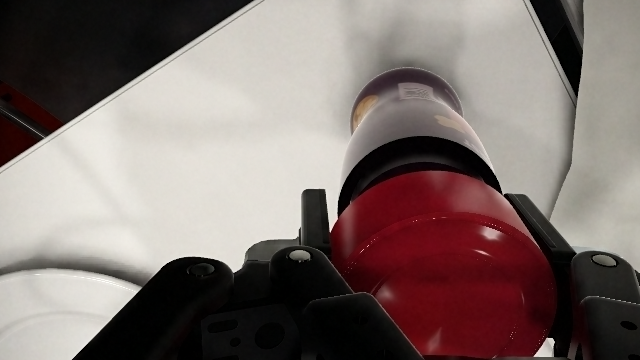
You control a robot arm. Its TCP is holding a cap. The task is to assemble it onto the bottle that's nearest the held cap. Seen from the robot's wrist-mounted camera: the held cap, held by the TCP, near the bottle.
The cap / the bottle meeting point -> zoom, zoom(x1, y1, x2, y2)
zoom(190, 0, 550, 360)
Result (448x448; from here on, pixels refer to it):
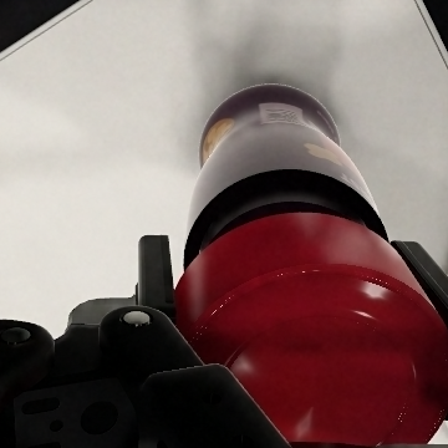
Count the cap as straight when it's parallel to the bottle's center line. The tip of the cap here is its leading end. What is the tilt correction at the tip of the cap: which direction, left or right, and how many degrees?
Right, 5°
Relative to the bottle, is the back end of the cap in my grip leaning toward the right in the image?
Yes
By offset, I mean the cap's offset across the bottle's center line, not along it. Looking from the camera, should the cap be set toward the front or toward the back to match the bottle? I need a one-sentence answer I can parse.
It should be set toward the back.
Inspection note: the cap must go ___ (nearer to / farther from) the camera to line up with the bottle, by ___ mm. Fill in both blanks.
Farther from, 3.3 mm
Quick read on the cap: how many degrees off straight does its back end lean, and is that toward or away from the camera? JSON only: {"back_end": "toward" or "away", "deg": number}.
{"back_end": "away", "deg": 4}
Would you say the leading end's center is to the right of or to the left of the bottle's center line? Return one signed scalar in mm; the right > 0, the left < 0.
-0.6
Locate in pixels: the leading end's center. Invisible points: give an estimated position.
[291, 326]
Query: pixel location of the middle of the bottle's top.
[289, 288]
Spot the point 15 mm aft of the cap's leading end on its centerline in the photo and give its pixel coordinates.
[306, 371]
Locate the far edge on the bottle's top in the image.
[300, 368]
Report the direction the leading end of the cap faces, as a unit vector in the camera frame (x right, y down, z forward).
[-0.02, -0.42, 0.91]
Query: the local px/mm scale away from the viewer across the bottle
4.0
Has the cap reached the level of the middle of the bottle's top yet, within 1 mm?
No
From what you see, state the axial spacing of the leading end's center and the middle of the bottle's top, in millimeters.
22.7
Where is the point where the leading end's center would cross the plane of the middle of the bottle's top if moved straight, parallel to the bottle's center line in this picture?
[284, 275]
